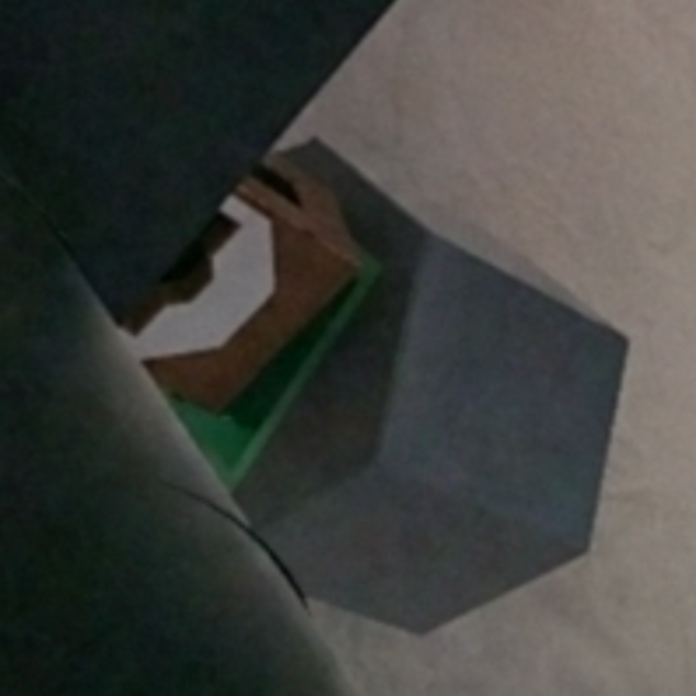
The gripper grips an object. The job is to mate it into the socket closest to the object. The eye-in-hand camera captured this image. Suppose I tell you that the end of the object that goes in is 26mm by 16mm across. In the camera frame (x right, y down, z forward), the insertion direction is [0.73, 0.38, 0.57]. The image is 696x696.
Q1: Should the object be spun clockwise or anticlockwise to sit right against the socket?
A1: anticlockwise

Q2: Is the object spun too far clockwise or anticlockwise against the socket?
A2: clockwise

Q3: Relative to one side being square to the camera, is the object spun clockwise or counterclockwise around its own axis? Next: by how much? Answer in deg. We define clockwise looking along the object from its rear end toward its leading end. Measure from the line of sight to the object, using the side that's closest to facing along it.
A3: Clockwise, 23°

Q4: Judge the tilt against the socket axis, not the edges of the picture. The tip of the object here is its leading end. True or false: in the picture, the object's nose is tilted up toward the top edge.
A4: False

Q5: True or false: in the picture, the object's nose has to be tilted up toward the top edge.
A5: True

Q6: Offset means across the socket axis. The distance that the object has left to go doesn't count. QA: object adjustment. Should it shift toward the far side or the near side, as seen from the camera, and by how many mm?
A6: Far side, 4.4 mm

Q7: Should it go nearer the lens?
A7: No

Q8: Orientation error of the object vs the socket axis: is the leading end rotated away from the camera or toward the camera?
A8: Toward

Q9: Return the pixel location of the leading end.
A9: (274, 303)

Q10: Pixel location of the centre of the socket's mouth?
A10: (260, 340)

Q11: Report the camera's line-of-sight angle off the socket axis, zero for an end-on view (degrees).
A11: 50°

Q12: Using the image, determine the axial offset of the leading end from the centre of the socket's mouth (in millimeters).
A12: 4.0 mm

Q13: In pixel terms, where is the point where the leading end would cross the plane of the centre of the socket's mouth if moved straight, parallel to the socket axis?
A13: (297, 314)

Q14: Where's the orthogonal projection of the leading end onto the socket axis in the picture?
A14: (236, 329)

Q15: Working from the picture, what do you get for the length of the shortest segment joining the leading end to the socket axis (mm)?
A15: 6.5 mm
